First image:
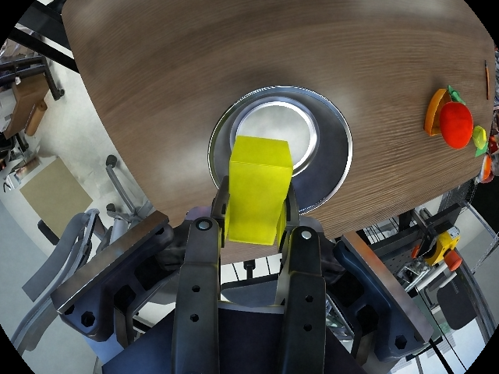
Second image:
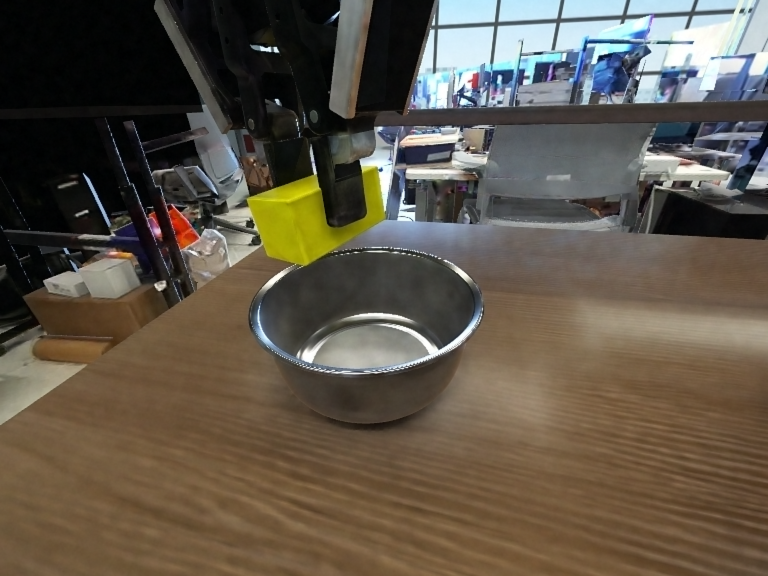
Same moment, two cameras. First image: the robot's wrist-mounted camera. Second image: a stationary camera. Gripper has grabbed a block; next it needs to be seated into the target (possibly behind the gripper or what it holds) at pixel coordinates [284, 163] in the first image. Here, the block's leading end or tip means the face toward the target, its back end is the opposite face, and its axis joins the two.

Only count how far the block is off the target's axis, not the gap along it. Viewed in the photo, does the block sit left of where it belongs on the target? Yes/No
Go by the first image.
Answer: Yes

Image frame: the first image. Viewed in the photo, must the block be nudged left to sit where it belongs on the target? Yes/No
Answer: No

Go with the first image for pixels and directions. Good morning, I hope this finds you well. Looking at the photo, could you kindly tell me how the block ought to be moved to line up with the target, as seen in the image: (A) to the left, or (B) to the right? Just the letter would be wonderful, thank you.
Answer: B

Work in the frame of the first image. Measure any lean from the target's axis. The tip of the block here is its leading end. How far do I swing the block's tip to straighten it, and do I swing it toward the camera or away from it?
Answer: 2°, away from the camera

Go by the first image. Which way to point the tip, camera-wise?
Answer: Away from the camera.

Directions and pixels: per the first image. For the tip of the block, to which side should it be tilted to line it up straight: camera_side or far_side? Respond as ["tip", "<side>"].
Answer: ["tip", "far_side"]

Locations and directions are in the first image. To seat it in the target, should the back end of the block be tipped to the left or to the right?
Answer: right

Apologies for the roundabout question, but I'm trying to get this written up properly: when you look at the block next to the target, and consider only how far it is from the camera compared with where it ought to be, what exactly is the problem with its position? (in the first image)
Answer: It's too close to the camera

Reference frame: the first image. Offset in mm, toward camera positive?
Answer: 7 mm

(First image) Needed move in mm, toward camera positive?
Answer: -7 mm
